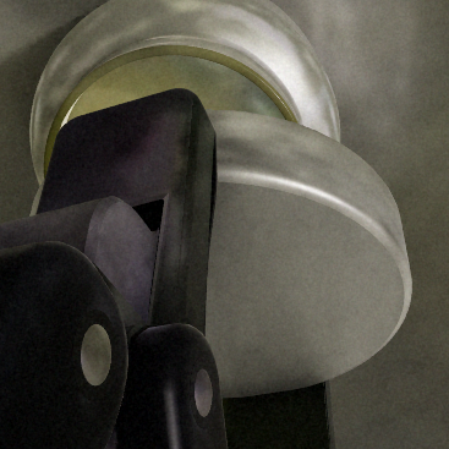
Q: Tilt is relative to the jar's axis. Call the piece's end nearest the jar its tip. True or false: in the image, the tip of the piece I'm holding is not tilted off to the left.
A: False

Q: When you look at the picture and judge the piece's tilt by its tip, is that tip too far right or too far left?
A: The tip is too far left.

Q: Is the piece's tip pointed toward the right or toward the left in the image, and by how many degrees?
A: Toward the left, 4°

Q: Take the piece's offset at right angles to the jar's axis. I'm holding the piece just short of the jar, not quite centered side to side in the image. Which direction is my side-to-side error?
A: Rightward.

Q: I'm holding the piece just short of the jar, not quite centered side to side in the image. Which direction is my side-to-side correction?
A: Leftward.

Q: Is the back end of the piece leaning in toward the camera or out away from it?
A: away
